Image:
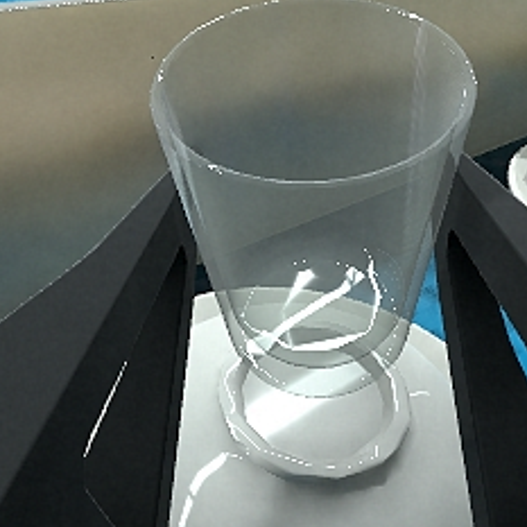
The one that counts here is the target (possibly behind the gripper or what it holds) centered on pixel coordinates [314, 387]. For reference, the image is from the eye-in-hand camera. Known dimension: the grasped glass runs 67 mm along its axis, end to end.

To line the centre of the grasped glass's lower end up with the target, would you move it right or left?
right
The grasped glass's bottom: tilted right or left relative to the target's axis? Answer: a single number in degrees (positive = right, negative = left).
7
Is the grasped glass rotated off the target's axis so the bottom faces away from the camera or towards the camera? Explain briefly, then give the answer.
If it were straight, the grasped glass would be seen about 45° from end-on
It's seen about 33° from end-on
Its top leans 45 - 33 = 12° towards the camera, so its bottom points away from the camera
Final answer: away
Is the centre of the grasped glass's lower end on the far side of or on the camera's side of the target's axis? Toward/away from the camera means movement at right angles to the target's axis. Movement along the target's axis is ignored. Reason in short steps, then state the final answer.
Bottom at (317, 320), target at (314, 387)
Gap along the axis ≈ 15.9 mm
Pushed straight on, it lands at (308, 366)
Its miss has a component of 19.6 px away from the camera
Scale that way ≈ 3.28 px/mm
Offset = 19.6 / 3.28 = 6.0 mm
Final answer: far side
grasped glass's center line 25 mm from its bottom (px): (315, 250)
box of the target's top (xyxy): [219, 317, 411, 477]
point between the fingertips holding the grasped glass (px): (312, 180)
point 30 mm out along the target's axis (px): (334, 294)
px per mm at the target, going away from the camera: 3.4
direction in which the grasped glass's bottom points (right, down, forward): [0.06, 0.68, 0.73]
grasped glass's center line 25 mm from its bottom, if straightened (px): (334, 234)
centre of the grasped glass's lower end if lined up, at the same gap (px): (324, 341)
